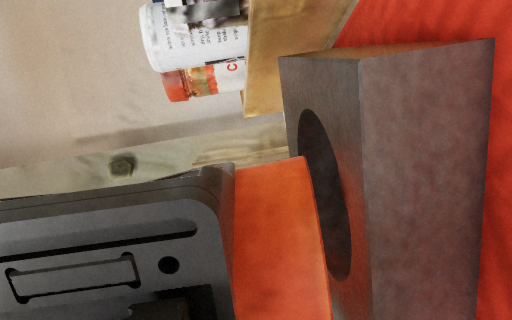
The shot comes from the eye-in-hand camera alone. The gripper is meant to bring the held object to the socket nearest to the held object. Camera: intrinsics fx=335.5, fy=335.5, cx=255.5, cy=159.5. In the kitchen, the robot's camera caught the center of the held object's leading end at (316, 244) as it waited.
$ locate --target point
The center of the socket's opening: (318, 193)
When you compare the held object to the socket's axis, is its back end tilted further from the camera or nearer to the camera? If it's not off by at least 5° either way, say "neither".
Further
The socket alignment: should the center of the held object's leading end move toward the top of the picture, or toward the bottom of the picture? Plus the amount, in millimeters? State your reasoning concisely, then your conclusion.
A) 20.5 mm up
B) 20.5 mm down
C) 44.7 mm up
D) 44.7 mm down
Leading end at (316, 244), socket at (318, 193)
Gap along the axis ≈ 6.4 mm
Pushed straight in, it lands at (332, 241)
Its miss has a component of 49.3 px toward the bottom of the picture
Scale that way ≈ 2.41 px/mm
Offset = 49.3 / 2.41 = 20.5 mm
Answer: A
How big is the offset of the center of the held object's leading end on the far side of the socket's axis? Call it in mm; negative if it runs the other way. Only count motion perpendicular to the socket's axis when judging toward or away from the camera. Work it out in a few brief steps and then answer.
Leading end at (316, 244), socket at (318, 193)
Gap along the axis ≈ 6.4 mm
Pushed straight in, it lands at (332, 241)
Its miss has a component of 2.5 px nearer to the camera
Scale that way ≈ 0.54 px/mm
Offset = 2.5 / 0.54 = 4.6 mm
Answer: -4.6
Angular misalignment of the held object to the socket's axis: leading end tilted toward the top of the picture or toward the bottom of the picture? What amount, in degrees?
4° down
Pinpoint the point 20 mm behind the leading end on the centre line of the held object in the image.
(268, 249)
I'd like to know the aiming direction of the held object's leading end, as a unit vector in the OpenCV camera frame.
[0.99, -0.14, -0.09]
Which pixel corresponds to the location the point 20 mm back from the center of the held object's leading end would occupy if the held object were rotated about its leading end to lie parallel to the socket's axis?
(269, 253)
